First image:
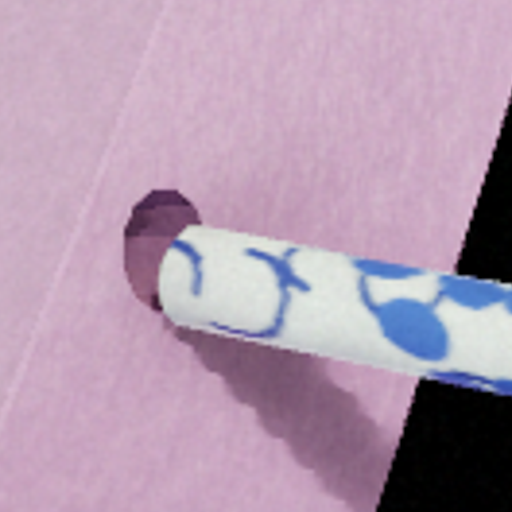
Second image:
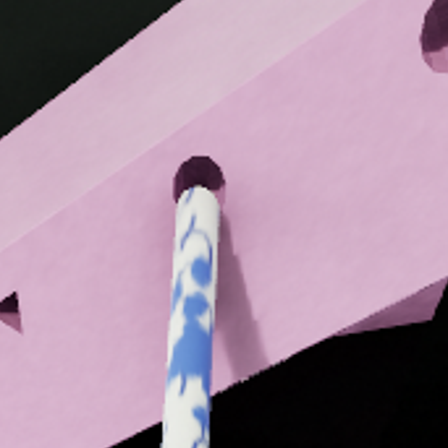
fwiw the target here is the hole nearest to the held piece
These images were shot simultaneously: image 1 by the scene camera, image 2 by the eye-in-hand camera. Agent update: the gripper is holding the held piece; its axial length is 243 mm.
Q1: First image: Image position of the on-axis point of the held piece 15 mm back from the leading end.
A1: (356, 309)
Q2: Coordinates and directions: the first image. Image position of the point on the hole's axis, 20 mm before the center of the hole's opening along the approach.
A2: (383, 241)
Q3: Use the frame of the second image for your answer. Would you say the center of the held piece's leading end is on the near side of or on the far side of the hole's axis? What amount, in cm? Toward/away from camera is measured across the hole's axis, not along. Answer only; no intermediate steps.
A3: far side, 0.19 cm
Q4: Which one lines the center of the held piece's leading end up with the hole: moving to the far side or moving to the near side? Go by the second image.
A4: near side
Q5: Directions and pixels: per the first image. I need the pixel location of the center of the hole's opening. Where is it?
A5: (165, 250)
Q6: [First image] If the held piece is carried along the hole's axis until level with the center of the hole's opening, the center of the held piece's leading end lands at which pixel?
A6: (173, 273)
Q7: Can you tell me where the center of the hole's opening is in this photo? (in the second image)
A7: (199, 190)
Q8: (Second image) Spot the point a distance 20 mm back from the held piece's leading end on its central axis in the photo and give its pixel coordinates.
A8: (193, 303)
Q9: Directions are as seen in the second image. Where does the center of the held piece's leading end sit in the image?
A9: (198, 207)
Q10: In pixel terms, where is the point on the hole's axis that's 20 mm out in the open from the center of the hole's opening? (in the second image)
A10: (194, 255)
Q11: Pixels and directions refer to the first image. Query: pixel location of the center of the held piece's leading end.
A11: (181, 273)
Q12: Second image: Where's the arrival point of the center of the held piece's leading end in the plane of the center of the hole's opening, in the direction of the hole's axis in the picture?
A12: (198, 205)
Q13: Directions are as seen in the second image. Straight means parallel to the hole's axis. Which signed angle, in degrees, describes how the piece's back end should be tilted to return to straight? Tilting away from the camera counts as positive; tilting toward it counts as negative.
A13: -13°
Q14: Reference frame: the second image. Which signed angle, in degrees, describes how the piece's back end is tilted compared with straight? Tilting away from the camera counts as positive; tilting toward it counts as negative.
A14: +13°
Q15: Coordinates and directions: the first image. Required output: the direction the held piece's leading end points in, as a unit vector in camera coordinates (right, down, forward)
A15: [-0.86, -0.08, 0.50]
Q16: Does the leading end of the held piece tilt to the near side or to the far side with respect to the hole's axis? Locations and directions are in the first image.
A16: near side
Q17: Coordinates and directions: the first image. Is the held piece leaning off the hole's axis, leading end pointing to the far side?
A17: no
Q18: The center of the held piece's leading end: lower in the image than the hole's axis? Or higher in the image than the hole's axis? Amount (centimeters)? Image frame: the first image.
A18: lower, 0.17 cm
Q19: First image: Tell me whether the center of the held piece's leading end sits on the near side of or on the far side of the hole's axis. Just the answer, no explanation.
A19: far side
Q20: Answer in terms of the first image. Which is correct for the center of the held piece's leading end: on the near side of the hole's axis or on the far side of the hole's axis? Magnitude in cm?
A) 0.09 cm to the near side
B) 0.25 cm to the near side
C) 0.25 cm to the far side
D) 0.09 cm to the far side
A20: D
